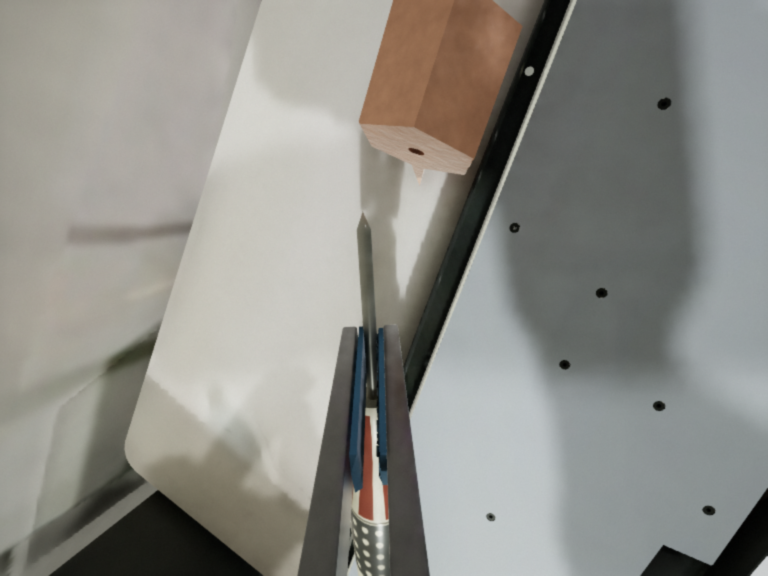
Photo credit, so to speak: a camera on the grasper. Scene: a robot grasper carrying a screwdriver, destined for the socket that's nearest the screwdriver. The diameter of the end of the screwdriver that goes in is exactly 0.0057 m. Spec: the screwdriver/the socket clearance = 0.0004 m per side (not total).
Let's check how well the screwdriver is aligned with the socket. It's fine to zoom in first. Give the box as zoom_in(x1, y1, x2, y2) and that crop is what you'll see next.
zoom_in(280, 70, 510, 300)
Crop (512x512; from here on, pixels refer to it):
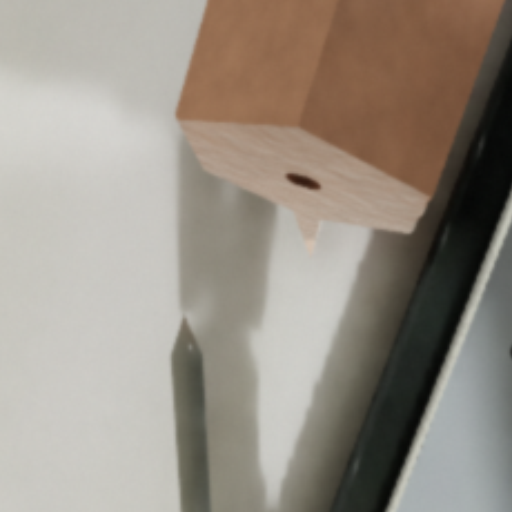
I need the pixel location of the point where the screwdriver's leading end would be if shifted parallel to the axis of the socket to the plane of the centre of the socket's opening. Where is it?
(234, 148)
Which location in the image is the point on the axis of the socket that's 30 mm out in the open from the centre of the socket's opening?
(247, 352)
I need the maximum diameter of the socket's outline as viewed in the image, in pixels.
38 px
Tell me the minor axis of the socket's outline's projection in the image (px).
11 px
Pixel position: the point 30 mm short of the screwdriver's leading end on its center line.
(193, 485)
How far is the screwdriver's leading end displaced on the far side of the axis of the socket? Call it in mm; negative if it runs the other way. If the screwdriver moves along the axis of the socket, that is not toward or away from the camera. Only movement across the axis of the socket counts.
-4
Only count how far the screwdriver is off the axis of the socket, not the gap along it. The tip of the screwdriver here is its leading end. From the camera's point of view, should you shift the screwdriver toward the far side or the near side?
The far side
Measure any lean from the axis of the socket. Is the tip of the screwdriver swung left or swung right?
It's swung left.
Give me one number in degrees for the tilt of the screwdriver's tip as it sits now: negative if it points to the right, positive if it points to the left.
+21°
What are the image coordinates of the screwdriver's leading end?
(184, 313)
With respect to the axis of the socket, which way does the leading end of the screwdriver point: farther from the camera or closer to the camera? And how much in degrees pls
Closer, 2°
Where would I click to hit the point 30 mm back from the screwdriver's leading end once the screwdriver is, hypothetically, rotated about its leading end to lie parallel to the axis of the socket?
(133, 478)
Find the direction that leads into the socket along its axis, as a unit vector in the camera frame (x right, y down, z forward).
[0.31, -0.93, -0.18]
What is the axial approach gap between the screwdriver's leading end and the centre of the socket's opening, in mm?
27 mm
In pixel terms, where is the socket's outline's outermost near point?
(306, 176)
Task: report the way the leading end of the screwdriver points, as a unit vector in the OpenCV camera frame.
[-0.04, -0.97, -0.23]
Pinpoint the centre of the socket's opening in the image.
(303, 181)
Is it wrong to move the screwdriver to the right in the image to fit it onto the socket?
No
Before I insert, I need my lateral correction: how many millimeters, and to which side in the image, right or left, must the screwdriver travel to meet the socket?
13 mm, right
